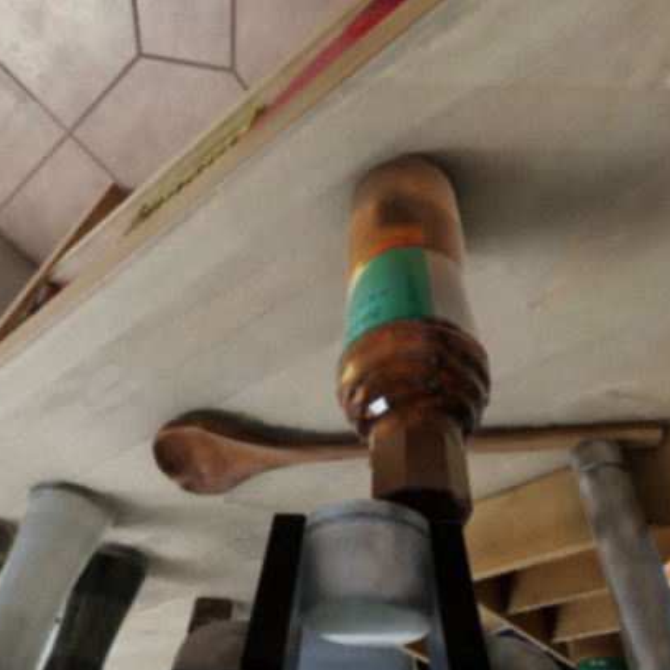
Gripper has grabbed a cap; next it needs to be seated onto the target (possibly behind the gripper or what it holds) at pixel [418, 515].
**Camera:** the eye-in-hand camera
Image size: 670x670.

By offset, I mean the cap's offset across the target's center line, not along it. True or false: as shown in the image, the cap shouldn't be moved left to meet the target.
True
